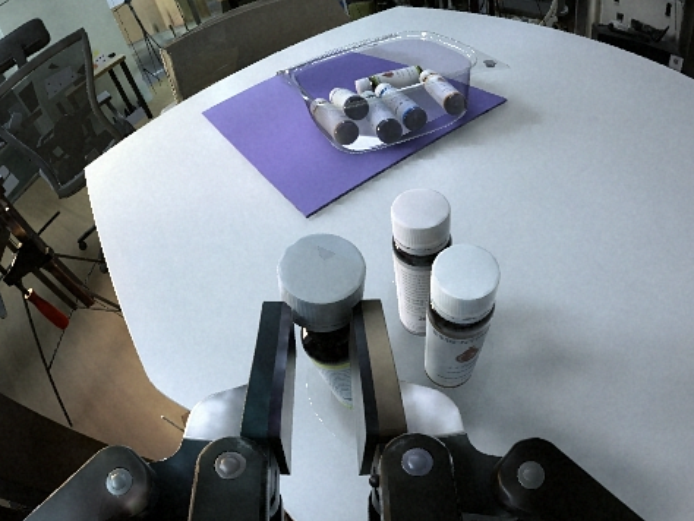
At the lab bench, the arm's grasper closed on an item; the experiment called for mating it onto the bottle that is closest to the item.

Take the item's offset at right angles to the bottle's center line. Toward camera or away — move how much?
4 mm away from the camera.
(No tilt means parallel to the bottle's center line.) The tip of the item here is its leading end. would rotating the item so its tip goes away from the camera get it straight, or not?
no
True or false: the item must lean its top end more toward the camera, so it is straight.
False
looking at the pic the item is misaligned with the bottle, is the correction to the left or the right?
to the left
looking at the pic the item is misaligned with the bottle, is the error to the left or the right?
to the right
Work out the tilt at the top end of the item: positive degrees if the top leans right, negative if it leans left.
+12°
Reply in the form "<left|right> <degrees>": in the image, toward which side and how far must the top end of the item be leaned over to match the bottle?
left 12
